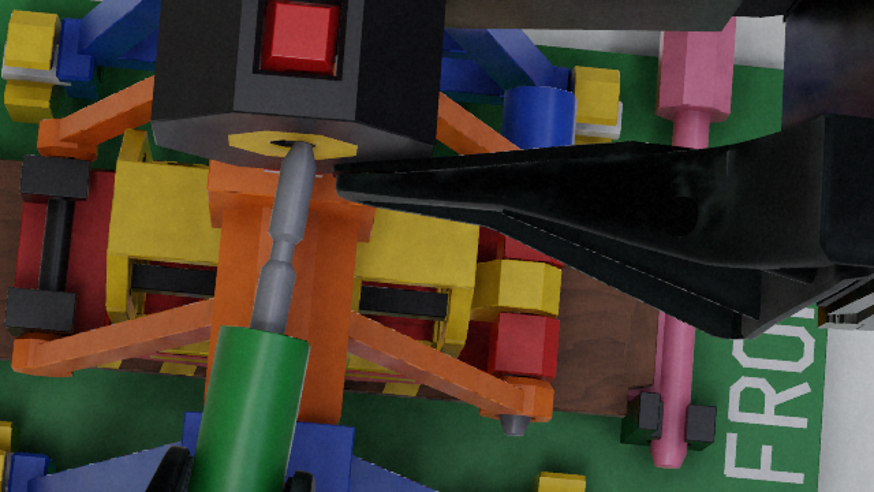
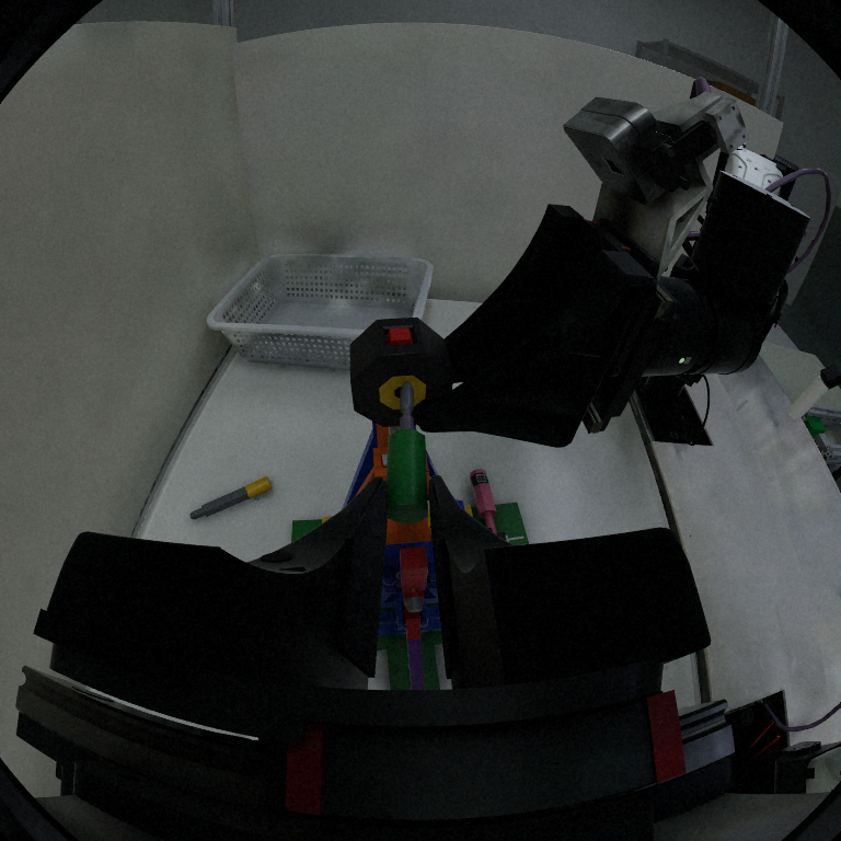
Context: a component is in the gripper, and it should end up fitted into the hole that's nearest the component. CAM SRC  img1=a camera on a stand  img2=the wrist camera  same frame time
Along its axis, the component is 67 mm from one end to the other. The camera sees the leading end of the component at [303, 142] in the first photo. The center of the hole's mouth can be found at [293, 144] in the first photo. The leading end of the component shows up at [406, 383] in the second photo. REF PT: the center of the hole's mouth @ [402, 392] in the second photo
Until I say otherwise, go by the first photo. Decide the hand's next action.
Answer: Tilt the component's rear end 6.7° right, pivoting on its leading end. Shift the component 1.8 mm left and 7.0 mm away from the camera. Then push it straight in.
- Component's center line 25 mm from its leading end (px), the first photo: [275, 286]
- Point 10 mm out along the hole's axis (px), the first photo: [288, 202]
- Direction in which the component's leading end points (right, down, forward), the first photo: [0.18, -0.97, 0.14]
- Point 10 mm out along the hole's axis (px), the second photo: [405, 408]
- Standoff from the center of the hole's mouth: 0.8 mm
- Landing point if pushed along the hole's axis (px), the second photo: [406, 381]
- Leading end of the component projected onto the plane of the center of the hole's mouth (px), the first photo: [304, 137]
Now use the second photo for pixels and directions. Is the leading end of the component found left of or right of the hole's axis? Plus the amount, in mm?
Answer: 2.7 mm right
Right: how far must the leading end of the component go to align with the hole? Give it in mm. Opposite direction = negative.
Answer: -2.7
